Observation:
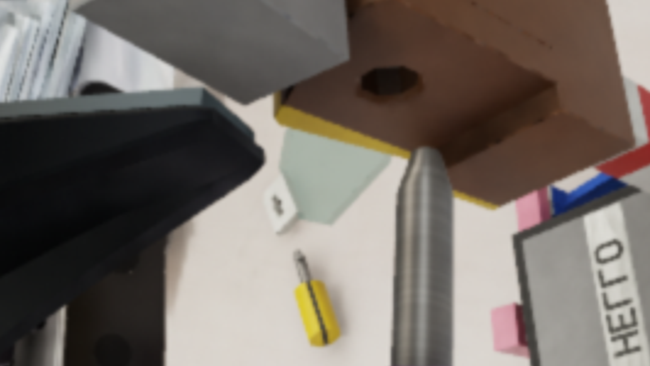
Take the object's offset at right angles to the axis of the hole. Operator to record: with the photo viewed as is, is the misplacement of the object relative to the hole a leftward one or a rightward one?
Rightward

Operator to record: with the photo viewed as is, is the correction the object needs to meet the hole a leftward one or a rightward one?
Leftward

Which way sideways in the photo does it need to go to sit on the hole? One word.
left

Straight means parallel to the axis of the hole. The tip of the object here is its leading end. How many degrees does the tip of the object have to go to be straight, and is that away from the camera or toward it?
4.4°, toward the camera

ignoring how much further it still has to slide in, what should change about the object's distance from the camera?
make it farther

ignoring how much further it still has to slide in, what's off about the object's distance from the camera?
it's too close

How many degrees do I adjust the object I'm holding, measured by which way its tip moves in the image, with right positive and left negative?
-6.4°
